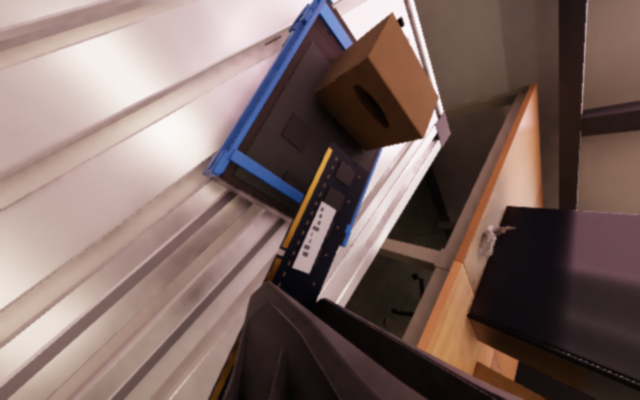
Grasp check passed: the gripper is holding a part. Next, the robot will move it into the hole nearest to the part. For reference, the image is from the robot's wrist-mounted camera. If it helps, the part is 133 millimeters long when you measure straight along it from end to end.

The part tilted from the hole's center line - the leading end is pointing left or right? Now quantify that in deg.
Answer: Left, 2°
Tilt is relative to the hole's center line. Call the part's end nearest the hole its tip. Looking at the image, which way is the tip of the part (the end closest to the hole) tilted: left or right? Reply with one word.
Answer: left
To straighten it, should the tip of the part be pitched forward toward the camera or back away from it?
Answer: The tip should be pitched back away from the camera.
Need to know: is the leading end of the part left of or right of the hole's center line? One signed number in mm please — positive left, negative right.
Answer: -1
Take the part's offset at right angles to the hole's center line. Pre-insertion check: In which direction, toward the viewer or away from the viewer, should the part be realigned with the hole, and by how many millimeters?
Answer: Away from the viewer, 8 mm
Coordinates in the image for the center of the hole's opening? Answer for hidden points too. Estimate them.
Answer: (372, 107)
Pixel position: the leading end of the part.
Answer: (350, 158)
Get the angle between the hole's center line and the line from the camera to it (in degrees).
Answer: 47°
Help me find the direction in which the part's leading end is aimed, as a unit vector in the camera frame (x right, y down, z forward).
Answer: [0.40, -0.89, 0.21]
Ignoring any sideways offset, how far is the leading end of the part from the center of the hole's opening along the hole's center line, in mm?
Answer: 42 mm
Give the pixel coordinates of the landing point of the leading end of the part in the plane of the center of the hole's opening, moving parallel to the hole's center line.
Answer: (378, 99)
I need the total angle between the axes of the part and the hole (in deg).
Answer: 5°
